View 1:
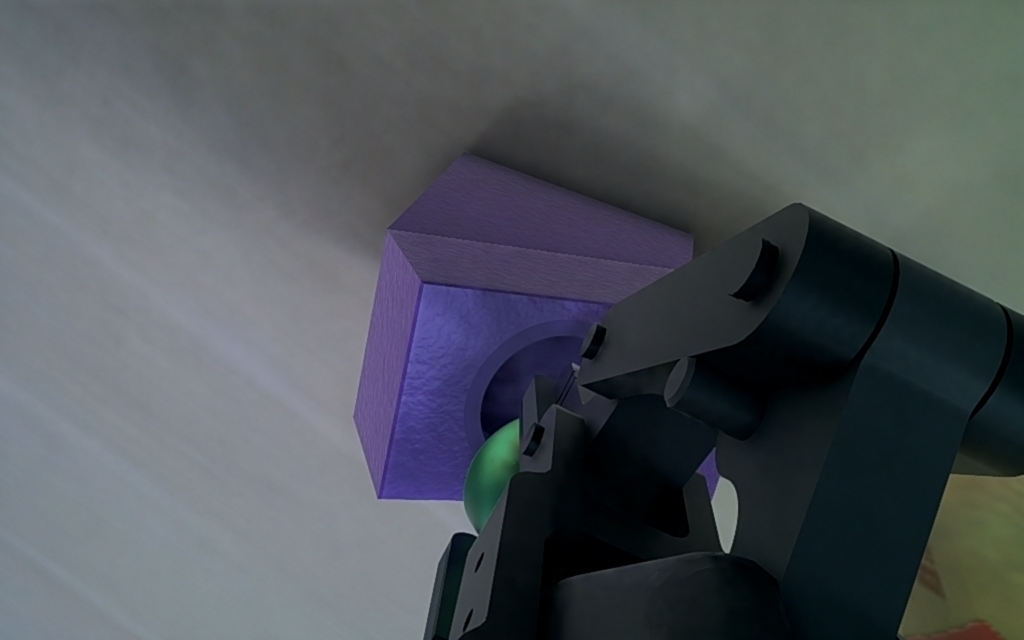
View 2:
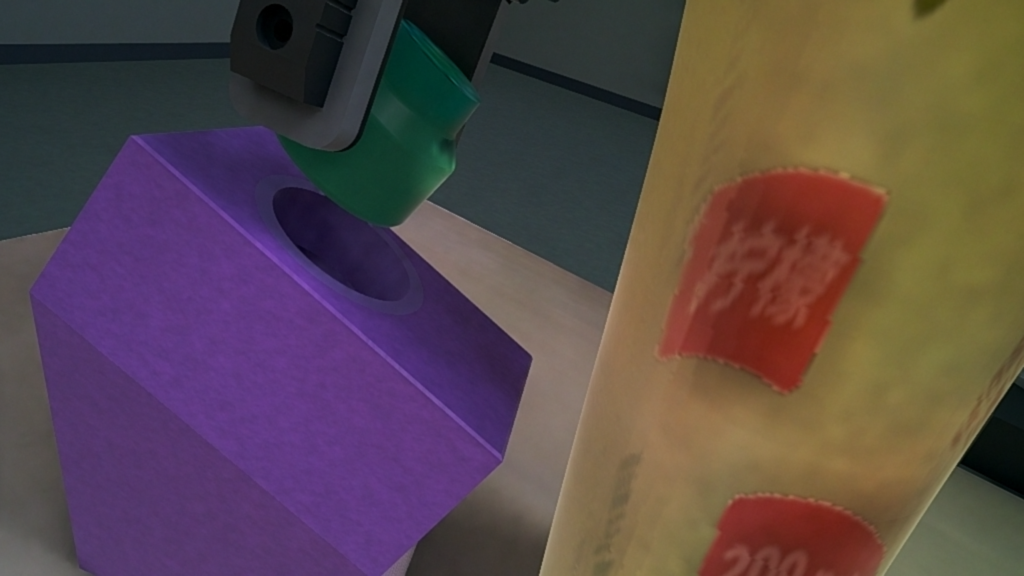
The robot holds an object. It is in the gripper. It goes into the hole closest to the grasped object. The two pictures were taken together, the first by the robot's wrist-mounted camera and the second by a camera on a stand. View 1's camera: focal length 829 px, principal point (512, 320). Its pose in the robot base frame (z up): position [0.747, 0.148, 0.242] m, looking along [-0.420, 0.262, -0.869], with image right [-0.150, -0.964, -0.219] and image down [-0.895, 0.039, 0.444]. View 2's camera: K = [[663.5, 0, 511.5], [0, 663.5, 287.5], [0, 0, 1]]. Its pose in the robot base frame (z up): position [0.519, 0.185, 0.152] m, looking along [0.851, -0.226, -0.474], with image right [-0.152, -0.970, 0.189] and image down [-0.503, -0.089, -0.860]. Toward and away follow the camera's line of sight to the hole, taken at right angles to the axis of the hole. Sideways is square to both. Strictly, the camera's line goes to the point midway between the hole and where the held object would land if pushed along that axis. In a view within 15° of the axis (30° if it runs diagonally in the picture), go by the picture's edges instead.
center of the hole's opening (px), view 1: (553, 406)
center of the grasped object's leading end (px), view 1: (532, 477)
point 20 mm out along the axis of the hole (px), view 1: (588, 450)
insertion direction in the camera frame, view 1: [-0.31, -0.36, 0.88]
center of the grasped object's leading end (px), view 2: (340, 167)
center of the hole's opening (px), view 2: (345, 242)
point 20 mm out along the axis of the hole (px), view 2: (403, 172)
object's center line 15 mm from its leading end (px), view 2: (392, 112)
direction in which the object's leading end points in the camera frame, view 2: [-0.72, 0.63, 0.29]
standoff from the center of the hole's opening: 15.1 mm
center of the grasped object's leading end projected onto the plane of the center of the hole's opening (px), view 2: (295, 224)
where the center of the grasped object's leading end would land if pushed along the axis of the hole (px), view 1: (510, 441)
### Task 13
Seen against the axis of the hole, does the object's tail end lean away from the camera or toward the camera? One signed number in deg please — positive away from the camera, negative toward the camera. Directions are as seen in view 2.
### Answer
-1
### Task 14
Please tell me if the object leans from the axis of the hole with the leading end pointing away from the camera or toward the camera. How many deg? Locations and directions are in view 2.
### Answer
away, 1°
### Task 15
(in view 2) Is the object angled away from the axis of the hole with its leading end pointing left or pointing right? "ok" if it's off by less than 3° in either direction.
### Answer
left
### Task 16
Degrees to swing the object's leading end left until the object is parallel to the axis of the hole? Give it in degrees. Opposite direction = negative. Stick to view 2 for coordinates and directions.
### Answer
-5
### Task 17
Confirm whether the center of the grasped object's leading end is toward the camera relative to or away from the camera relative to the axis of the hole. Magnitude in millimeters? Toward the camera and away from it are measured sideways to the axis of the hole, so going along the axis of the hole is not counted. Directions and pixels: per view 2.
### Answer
toward, 7.6 mm
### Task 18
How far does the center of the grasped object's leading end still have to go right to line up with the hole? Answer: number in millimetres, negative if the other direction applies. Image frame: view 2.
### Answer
9.9
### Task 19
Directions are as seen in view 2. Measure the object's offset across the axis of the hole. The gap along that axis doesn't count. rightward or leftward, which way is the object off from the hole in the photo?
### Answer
leftward
